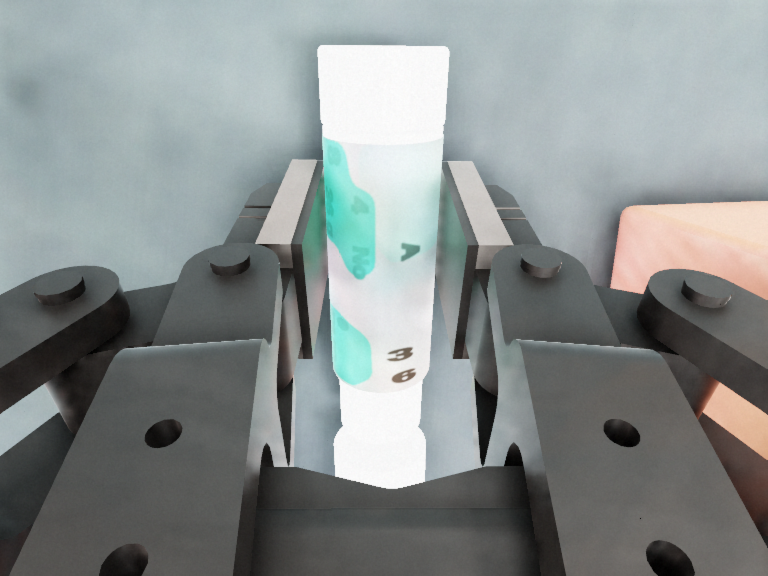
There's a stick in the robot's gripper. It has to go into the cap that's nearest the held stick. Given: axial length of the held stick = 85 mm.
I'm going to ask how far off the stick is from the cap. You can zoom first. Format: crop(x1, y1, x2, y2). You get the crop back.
crop(230, 130, 620, 520)
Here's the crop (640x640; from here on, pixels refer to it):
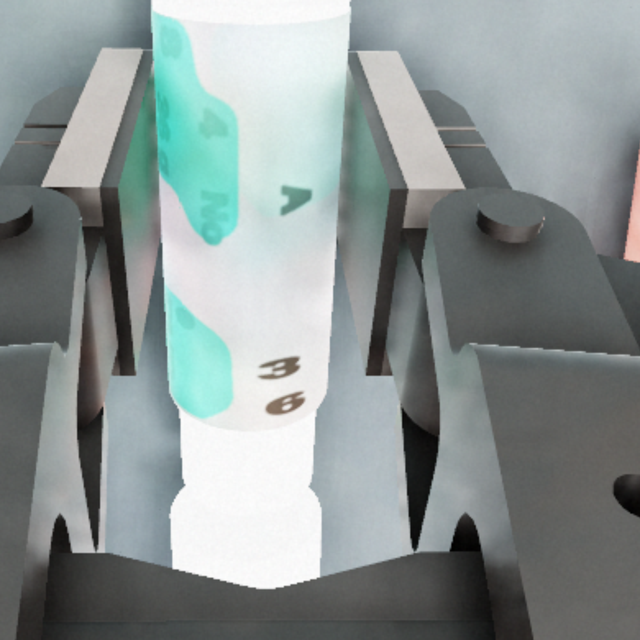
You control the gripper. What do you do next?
Tilt the stick's back end 7.0 deg further from the camera, pivoting on its leading end. Shift the stick 2.2 mm nearer to the camera. Then slide it straight in.
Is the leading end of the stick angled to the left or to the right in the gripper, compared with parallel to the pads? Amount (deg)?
0.2 deg right
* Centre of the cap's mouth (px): [245, 509]
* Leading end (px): [247, 469]
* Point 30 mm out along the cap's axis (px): [243, 334]
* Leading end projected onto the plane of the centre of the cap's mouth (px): [247, 500]
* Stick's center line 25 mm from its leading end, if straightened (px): [245, 323]
